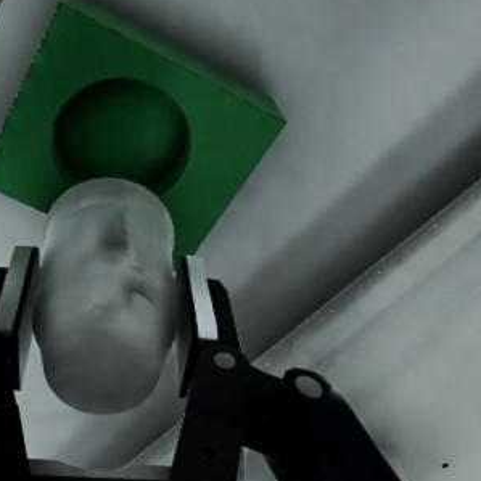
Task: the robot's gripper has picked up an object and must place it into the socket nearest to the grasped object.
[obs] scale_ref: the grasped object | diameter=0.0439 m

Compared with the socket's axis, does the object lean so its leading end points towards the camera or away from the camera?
away
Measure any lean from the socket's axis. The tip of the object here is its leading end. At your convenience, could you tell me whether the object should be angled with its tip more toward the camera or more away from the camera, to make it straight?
Toward
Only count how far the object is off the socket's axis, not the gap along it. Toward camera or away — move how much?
28.6 mm toward the camera.
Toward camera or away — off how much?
28.6 mm away from the camera.
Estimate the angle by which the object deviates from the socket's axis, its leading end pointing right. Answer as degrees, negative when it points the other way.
0.6
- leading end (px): x=108, y=236
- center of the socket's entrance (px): x=120, y=146
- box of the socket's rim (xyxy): [50, 77, 190, 208]
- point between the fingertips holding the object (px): x=107, y=267
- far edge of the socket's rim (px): x=119, y=208
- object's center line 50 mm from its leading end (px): x=104, y=325
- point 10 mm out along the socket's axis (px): x=120, y=159
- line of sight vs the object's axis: 29.0 deg
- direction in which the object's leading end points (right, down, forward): [0.03, -0.48, 0.88]
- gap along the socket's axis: 9.4 mm
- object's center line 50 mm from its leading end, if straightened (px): x=105, y=331
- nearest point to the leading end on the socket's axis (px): x=120, y=158
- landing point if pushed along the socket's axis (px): x=109, y=222
